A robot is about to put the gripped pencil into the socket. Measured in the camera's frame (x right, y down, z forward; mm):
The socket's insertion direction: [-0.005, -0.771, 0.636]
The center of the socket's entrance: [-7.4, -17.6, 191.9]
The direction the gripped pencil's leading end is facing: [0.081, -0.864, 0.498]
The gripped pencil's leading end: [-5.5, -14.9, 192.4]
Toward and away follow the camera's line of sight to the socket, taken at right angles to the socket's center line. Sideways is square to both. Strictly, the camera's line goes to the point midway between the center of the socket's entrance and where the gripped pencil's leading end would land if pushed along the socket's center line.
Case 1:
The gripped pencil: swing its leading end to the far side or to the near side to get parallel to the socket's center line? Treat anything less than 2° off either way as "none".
Far side
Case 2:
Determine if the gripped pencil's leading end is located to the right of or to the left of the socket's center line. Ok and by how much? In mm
Right, 1.9 mm
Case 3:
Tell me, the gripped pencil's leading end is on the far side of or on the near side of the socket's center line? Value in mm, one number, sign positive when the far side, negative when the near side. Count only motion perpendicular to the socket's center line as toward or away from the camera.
2.0
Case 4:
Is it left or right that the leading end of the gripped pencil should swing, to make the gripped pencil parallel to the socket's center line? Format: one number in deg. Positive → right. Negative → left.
-5
